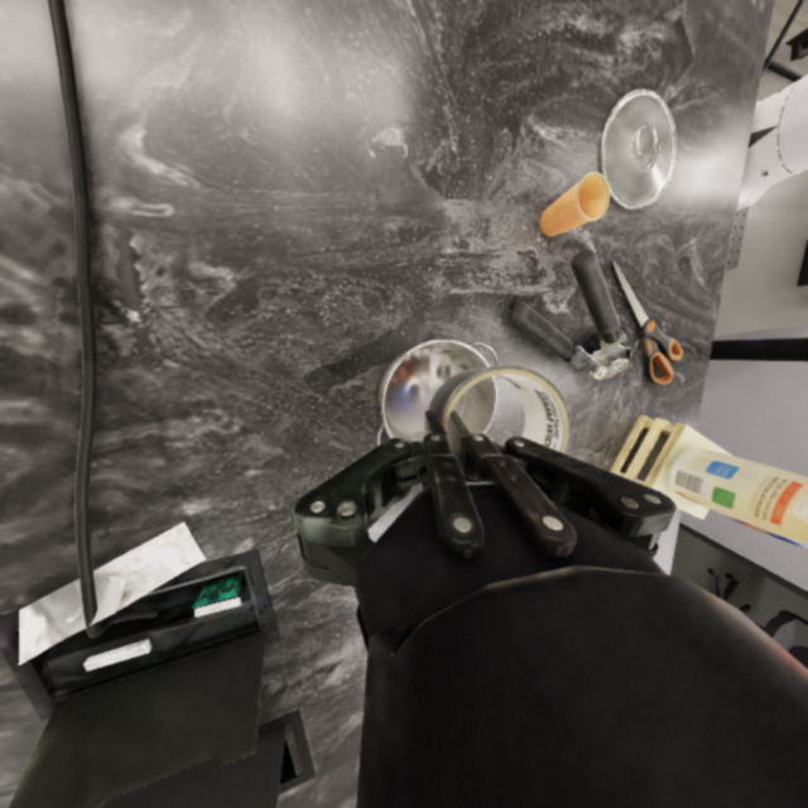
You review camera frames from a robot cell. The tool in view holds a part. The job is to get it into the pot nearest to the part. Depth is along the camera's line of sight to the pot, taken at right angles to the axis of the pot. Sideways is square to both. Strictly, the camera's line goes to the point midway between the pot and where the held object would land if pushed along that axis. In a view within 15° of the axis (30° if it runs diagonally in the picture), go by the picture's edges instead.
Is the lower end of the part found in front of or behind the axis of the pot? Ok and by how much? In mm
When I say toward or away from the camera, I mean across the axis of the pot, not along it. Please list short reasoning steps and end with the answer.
Leading end at [479, 421], pot at [443, 403]
Gap along the axis ≈ 45.5 mm
Pushed straight in, it lands at [454, 409]
Its miss has a component of 12.7 px away from the viewer
Scale that way ≈ 0.9 px/mm
Offset = 12.7 / 0.9 = 14.1 mm
So: 14.1 mm behind

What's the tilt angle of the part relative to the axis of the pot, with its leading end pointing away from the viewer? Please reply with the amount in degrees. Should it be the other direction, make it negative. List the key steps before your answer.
Leading end at [479, 421]
30 mm back along its center line: [493, 429]
If it were straight, that would be at [502, 432]
The difference has a component of 8.5 px toward the viewer
At about 1.16 px/mm, that's 8.5 / 1.16 = 7.3 mm
Its rear end leans asin(7.3 / 30) = 14° that way, so its leading end points away from the viewer
So: 14

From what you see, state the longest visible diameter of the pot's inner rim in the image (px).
119

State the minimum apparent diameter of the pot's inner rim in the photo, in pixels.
107

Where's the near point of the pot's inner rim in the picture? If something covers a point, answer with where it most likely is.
[390, 378]

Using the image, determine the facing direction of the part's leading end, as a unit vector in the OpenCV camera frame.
[-0.04, -0.11, 0.99]
